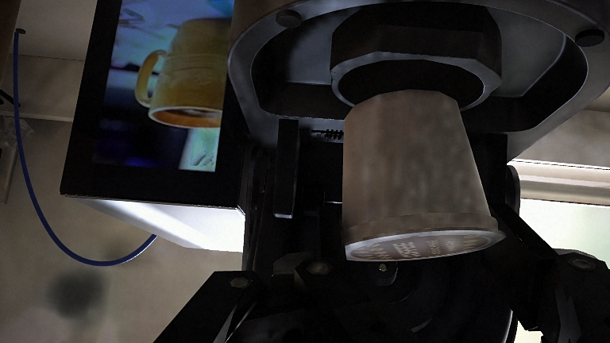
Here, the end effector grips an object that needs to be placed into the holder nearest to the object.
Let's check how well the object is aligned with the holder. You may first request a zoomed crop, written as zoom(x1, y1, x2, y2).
zoom(250, 0, 590, 340)
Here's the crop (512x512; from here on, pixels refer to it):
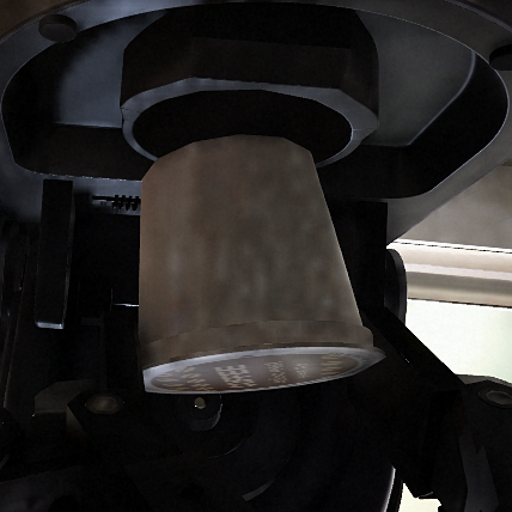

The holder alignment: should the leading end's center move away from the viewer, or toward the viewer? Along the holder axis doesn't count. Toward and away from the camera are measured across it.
Toward

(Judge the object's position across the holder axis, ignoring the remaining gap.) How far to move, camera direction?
2.1 mm toward the camera.

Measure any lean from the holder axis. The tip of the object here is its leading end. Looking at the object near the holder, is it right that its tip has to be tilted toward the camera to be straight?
Yes

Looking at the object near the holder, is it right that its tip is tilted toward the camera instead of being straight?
No

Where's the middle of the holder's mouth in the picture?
[239, 135]

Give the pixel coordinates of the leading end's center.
[226, 171]

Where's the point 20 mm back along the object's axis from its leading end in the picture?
[237, 258]

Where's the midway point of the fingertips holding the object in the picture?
[237, 348]

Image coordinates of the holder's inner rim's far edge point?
[237, 173]

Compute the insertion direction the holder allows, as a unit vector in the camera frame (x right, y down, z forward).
[0.08, -0.97, 0.24]

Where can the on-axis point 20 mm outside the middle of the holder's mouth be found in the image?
[236, 223]

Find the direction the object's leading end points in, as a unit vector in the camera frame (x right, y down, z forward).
[-0.06, -0.95, 0.31]

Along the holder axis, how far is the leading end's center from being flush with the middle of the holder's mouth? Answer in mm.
7.6 mm

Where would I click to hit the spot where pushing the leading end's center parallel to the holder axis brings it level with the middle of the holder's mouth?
[227, 139]

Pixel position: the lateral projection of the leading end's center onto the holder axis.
[238, 168]
